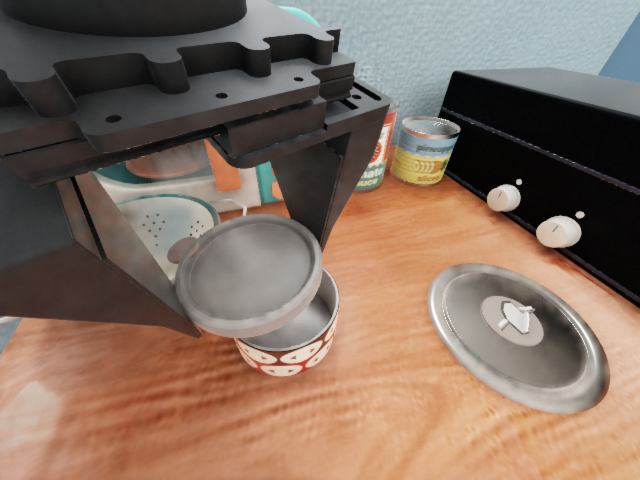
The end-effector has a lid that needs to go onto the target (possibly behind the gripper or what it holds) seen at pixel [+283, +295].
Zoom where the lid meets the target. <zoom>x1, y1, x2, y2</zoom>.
<zoom>150, 180, 420, 450</zoom>
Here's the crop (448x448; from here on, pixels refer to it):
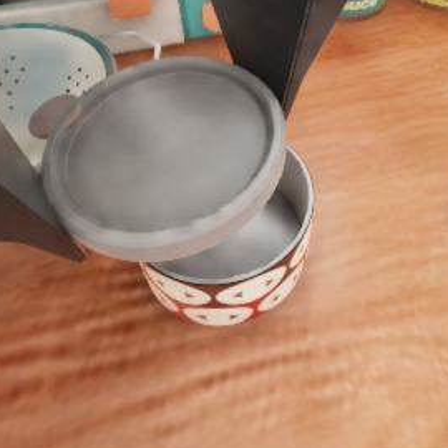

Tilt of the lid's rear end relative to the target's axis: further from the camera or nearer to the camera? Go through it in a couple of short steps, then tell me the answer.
If it were straight, the lid would be seen about 42° from end-on
It's seen about 40° from end-on
Its rear end leans 42 - 40 = 2° nearer to the camera, so its bottom points further from the camera
Answer: Nearer

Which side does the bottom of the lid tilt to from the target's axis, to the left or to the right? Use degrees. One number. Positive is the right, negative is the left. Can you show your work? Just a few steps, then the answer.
Bottom at (172, 151)
10 mm back along its center line: (165, 129)
If it were straight, that would be at (167, 128)
The difference has a component of 2.3 px to the left
At about 3.73 px/mm, that's 2.3 / 3.73 = 0.6 mm
Its rear end leans asin(0.6 / 10) = 3° that way, so its bottom points to the right
Answer: 3

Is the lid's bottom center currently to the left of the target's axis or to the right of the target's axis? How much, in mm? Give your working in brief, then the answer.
Bottom at (172, 151), target at (221, 191)
Gap along the axis ≈ 22.4 mm
Pushed straight on, it lands at (183, 195)
Its miss has a component of 37.8 px to the left
Scale that way ≈ 3.08 px/mm
Offset = 37.8 / 3.08 = 12.3 mm
Answer: 12.3 mm left

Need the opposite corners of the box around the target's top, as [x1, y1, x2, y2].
[122, 124, 313, 285]

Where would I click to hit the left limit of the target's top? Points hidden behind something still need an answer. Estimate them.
(122, 213)

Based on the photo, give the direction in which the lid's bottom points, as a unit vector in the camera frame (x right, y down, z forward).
[0.02, 0.70, 0.72]

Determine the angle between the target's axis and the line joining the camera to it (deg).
35

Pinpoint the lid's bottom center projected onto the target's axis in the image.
(215, 147)
